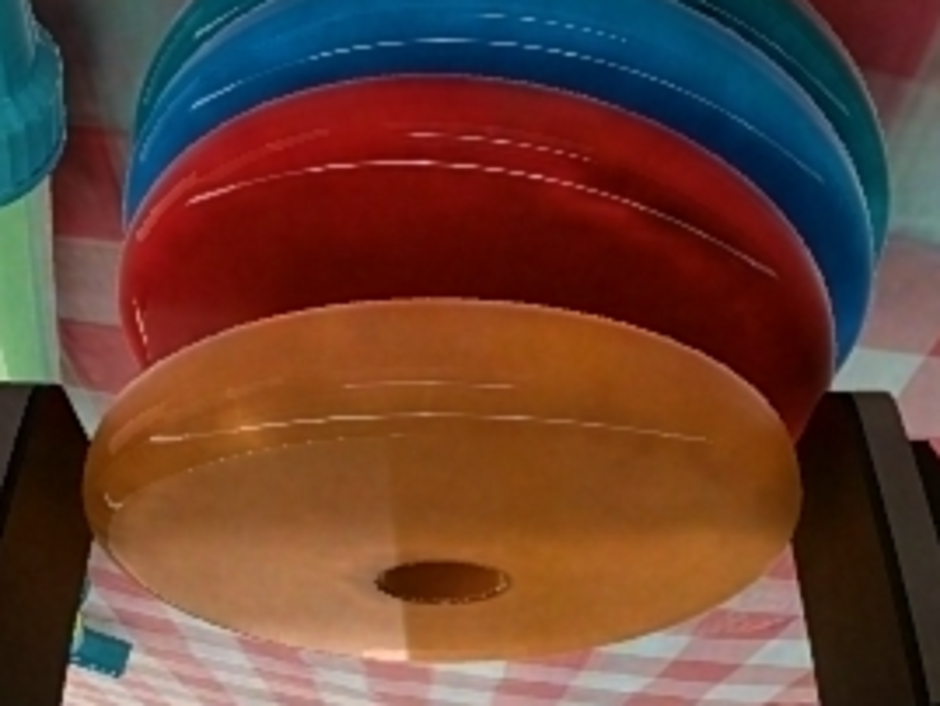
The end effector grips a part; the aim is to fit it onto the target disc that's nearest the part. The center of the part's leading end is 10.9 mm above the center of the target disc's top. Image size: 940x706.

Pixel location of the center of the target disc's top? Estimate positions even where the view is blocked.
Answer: [462, 412]
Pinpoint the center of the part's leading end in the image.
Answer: [442, 488]
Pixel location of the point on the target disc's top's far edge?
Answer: [441, 543]
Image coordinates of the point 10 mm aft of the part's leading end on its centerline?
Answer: [441, 562]
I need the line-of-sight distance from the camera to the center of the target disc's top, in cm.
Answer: 12.3 cm
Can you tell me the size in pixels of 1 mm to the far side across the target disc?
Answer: 3.8
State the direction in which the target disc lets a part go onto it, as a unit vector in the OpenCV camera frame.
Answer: [0.12, -0.79, 0.60]
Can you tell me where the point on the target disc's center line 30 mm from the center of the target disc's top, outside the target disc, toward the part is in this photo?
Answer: [430, 629]
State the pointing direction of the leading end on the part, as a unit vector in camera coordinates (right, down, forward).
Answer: [-0.01, -0.81, 0.59]
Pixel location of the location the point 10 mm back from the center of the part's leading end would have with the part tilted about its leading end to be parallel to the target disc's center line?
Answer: [431, 561]
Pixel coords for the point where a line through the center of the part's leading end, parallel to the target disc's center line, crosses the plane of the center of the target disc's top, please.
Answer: [453, 415]
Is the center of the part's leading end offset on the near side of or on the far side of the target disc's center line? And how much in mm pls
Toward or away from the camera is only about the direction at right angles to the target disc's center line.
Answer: Far side, 1.2 mm
